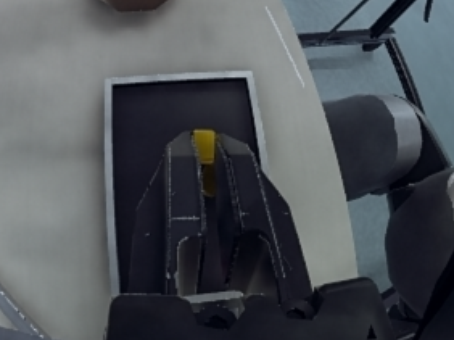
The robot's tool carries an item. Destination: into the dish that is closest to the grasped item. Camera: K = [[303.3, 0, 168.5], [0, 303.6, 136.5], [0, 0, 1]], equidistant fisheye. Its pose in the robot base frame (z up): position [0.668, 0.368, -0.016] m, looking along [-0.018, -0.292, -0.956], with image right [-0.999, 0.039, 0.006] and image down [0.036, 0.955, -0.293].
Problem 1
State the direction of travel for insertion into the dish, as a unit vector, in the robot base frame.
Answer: [0.00, 0.00, -1.00]
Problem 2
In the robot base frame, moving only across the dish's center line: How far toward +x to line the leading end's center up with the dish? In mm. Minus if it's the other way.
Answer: 5.1
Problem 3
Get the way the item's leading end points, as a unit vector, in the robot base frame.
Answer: [-0.05, -0.10, -0.99]
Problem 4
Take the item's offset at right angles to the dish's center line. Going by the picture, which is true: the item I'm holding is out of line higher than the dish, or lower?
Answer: higher
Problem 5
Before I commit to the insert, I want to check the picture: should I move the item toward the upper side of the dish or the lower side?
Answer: Move it toward the lower side in the picture.
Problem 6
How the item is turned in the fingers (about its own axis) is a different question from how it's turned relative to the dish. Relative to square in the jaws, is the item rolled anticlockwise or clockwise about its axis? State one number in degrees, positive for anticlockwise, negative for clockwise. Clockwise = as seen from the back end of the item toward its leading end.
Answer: 0
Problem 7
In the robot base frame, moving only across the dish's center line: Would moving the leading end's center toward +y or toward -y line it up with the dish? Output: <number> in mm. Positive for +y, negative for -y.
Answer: 11.2
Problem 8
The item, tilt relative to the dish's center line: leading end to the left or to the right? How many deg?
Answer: 3 degrees right
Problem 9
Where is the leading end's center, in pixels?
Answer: (202, 148)
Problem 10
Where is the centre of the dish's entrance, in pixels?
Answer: (189, 181)
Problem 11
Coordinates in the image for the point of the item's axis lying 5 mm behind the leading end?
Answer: (203, 146)
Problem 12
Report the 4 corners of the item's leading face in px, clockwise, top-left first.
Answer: (191, 134), (212, 134), (213, 163), (191, 163)
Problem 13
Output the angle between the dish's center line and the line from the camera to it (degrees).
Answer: 10
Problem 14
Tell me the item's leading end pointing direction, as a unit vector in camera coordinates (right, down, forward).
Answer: [0.04, 0.20, 0.98]
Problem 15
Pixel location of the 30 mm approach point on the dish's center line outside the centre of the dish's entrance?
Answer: (197, 166)
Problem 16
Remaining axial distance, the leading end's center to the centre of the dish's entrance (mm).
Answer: Can't tell exactly from nearly end-on: probably 1 to 13 mm. A look from the side would help.
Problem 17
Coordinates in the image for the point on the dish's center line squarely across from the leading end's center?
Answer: (190, 179)
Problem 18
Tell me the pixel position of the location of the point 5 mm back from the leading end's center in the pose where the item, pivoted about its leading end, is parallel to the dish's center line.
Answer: (204, 145)
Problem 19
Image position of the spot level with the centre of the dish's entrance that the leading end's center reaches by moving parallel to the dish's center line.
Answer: (200, 152)
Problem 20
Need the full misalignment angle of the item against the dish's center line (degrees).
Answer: 6
